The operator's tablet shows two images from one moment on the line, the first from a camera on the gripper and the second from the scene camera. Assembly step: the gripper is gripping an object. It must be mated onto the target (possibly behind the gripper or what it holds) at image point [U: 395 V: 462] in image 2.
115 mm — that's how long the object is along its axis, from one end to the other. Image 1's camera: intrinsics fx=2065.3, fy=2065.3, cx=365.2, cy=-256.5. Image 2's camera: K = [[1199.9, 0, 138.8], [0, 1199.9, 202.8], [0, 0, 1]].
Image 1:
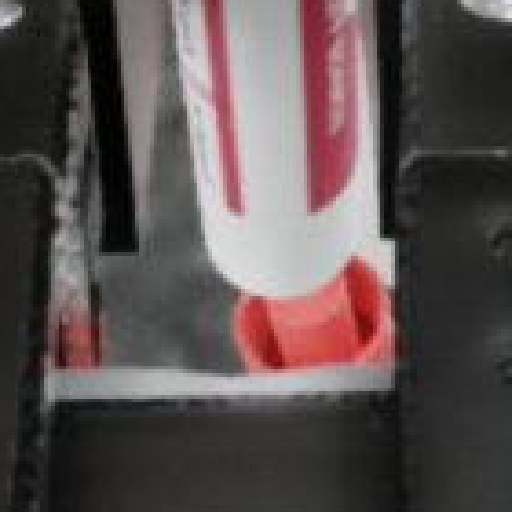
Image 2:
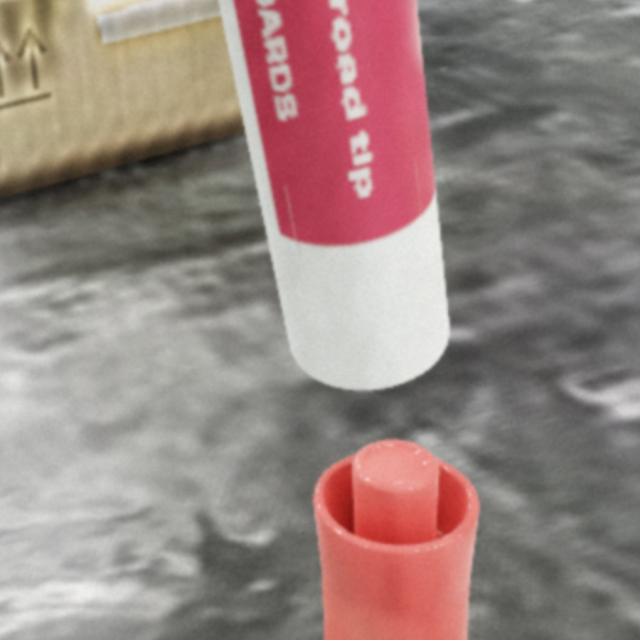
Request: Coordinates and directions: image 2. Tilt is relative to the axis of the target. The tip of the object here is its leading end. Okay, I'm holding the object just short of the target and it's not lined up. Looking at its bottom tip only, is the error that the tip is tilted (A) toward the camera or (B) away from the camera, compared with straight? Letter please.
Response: B
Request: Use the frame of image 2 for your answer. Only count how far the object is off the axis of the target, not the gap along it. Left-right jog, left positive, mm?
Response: -2.8 mm
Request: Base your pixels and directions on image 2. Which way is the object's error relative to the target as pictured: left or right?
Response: Left
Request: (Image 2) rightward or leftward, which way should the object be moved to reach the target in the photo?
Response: rightward
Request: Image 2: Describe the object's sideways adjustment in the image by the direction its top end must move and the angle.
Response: Right, 6°
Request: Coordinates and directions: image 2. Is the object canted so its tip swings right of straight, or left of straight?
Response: Right
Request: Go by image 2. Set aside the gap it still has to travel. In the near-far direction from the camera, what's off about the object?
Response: It's too near the camera.
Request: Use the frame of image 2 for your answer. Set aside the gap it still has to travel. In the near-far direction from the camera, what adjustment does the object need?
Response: Move it farther from the camera.
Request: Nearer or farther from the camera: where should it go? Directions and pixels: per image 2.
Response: farther
